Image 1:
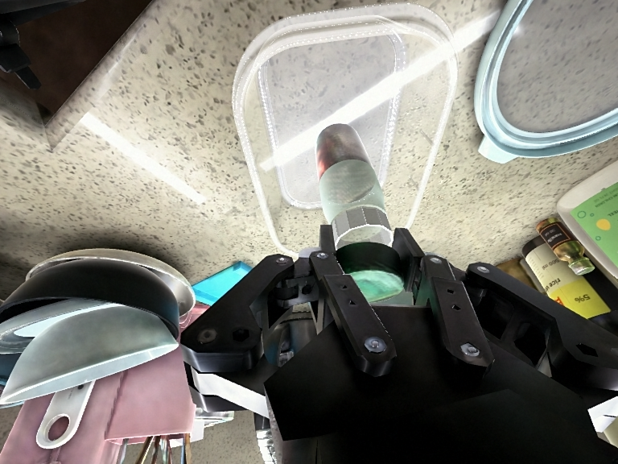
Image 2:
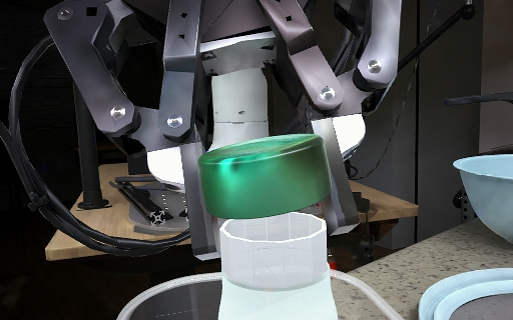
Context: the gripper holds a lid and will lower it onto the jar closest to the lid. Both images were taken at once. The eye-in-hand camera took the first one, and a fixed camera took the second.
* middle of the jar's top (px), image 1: (363, 243)
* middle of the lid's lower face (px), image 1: (363, 261)
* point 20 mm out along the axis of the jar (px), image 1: (371, 272)
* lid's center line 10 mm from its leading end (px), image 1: (365, 276)
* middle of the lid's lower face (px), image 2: (268, 197)
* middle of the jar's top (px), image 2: (273, 225)
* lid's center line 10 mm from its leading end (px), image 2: (263, 168)
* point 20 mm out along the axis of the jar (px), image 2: (271, 166)
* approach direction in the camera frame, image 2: [0.04, 0.99, 0.13]
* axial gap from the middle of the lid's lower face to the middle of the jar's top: 1.04 cm
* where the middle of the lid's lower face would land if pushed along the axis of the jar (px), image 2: (269, 228)
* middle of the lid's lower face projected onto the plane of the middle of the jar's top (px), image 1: (359, 247)
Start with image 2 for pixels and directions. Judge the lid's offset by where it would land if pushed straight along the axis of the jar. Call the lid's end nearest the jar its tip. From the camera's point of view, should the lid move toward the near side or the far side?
Toward the far side.
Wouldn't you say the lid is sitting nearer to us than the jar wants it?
Yes
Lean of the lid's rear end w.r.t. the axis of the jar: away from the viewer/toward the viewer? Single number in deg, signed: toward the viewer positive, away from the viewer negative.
+1.9
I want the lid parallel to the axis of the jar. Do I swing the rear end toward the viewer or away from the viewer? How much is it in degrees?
1.9° away
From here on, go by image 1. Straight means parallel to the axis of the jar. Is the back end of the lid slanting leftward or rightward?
It slants leftward.
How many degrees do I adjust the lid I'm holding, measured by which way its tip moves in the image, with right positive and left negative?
-7.8°
